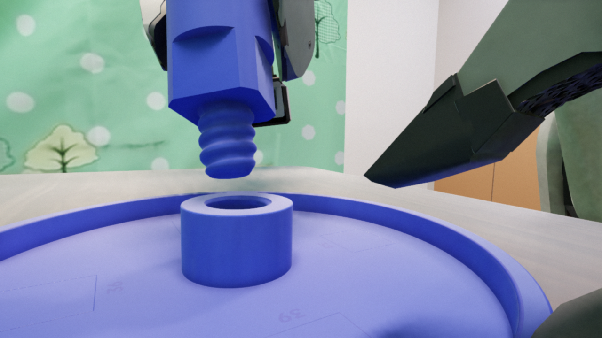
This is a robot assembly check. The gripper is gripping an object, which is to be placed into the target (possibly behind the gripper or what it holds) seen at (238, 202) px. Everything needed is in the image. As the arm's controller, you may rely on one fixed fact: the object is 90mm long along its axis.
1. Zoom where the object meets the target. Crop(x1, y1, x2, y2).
crop(80, 0, 400, 320)
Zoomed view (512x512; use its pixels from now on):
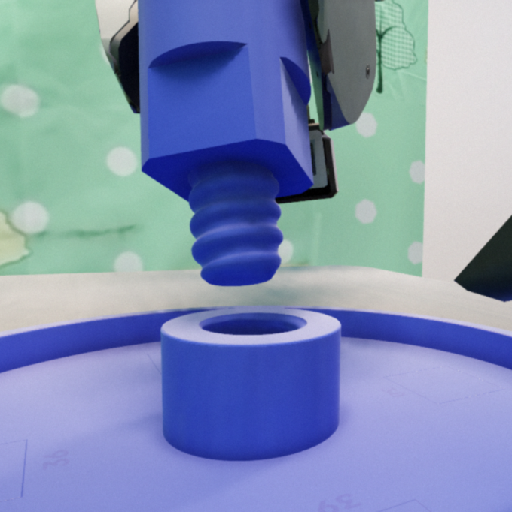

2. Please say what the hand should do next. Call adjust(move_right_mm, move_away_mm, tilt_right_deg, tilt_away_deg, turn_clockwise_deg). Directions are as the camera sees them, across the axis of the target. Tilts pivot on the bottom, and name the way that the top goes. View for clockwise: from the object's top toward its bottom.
adjust(3.6, 2.9, 3, -19, 0)
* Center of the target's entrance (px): (254, 323)
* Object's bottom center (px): (239, 279)
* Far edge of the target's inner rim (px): (253, 313)
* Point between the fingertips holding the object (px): (222, 82)
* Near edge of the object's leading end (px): (238, 270)
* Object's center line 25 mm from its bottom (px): (233, 182)
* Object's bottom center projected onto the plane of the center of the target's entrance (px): (239, 325)
